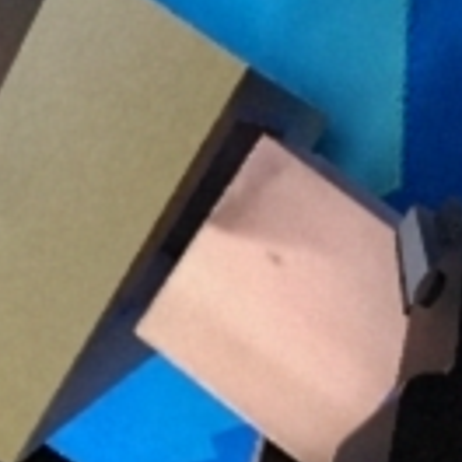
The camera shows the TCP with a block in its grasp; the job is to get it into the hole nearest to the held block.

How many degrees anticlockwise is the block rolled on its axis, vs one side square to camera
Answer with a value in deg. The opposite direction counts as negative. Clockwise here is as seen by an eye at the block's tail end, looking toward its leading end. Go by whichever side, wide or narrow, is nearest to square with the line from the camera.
14.4
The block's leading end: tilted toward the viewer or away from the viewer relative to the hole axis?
Away
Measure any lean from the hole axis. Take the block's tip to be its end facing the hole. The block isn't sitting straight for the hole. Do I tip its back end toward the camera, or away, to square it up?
Away
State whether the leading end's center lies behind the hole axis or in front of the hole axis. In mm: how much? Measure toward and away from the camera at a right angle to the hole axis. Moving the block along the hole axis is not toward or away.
Hard to tell from this view: somewhere between 15.0 mm in front and 3.0 mm behind. I'd look again from closer, or from another side.
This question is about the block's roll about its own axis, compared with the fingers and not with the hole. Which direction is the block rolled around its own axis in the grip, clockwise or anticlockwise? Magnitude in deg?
Clockwise, 10.2°
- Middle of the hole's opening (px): (212, 212)
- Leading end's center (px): (238, 231)
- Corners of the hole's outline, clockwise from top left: (236, 119), (285, 131), (196, 274), (118, 318)
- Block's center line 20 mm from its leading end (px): (305, 281)
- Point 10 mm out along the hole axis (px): (245, 234)
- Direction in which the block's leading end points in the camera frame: [-0.80, -0.60, 0.06]
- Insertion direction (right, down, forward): [-0.83, -0.56, -0.04]
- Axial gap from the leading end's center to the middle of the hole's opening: 9.9 mm
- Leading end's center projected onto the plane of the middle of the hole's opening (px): (203, 207)
